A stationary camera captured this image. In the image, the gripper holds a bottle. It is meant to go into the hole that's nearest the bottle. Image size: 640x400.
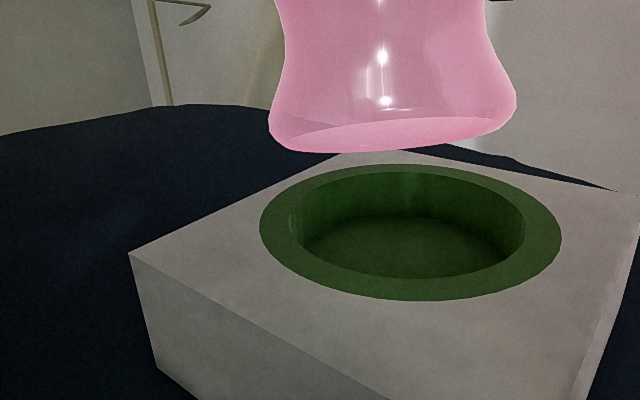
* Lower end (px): (388, 131)
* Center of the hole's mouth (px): (402, 213)
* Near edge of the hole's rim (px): (403, 278)
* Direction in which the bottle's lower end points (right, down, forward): [0.11, 0.96, 0.26]
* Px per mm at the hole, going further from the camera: 1.4
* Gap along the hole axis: 2.53 cm
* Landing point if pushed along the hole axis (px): (387, 210)
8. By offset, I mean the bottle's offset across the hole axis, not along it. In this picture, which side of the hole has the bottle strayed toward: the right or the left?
It has strayed toward the left.
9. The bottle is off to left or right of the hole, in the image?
Left
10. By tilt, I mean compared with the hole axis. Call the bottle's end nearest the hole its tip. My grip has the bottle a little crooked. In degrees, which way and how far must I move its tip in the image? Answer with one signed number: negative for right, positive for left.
5.3°
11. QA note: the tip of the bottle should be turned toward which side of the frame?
Left
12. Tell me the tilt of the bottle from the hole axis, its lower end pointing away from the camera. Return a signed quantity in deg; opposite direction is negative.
-8.8
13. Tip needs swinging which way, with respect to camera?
Away from the camera.
